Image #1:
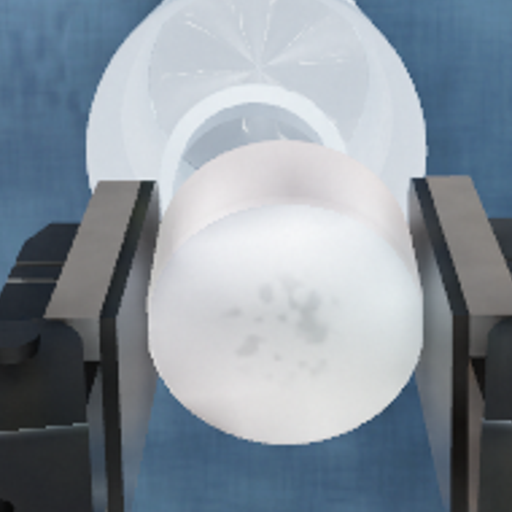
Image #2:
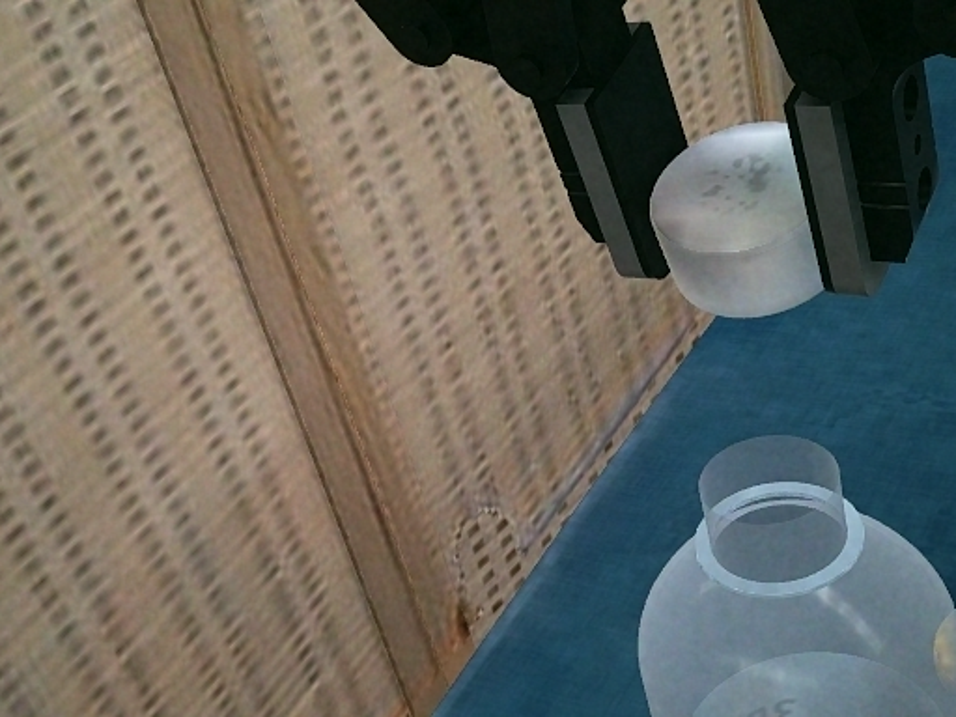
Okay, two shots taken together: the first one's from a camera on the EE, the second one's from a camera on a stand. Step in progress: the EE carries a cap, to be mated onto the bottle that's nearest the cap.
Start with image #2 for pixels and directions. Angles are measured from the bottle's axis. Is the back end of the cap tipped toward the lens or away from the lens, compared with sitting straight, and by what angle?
Toward the lens, 13.4°
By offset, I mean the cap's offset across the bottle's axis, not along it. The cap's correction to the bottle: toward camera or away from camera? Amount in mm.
Toward camera, 1.5 mm.
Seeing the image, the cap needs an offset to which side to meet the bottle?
The left
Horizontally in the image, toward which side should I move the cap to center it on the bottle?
The left.
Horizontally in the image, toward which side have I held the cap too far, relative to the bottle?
The right.
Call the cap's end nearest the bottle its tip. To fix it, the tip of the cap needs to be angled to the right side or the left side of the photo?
It needs to be angled to the left side.
